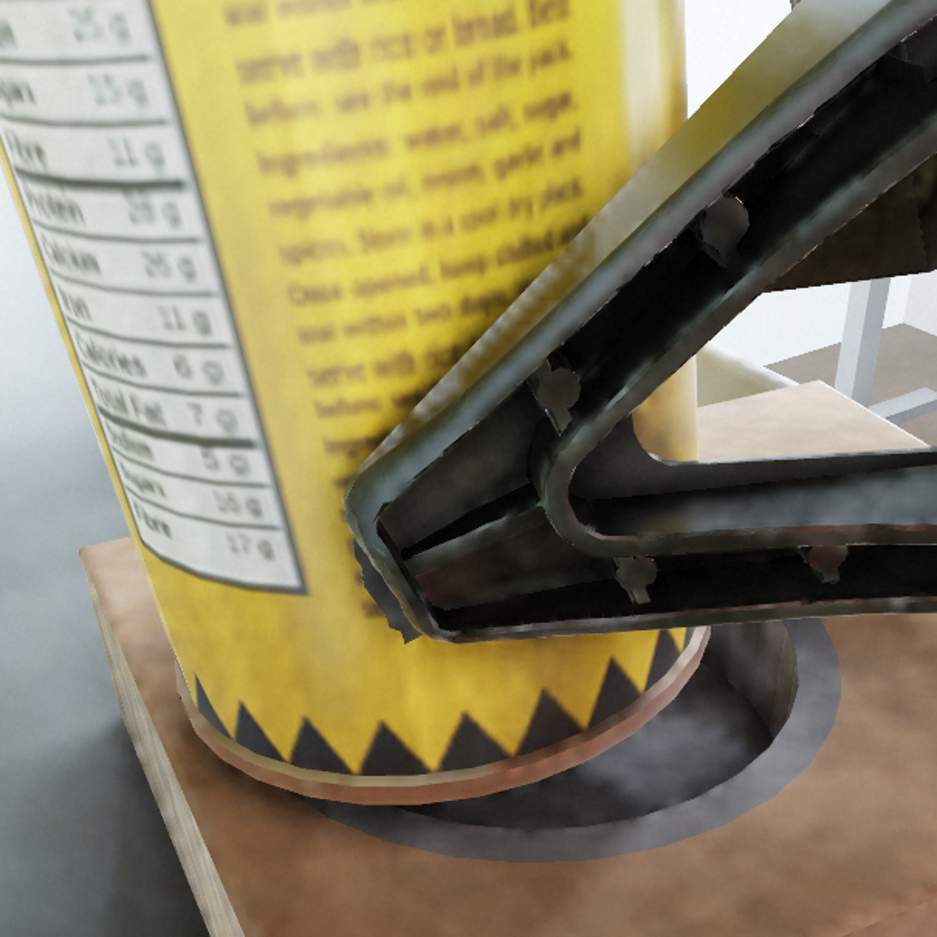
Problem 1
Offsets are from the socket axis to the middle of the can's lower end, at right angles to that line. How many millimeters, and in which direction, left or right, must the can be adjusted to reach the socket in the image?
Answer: 9.1 mm, right

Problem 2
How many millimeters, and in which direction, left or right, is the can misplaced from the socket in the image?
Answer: 9.1 mm, left

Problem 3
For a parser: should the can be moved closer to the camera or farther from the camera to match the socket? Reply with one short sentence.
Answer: It should be moved farther from the camera.

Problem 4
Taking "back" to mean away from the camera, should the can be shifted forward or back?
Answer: back

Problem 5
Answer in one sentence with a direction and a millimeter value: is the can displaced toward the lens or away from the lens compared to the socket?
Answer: It is displaced 2.3 mm toward the lens.

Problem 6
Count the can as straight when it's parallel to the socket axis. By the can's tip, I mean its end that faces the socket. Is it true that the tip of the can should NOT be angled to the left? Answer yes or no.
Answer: no
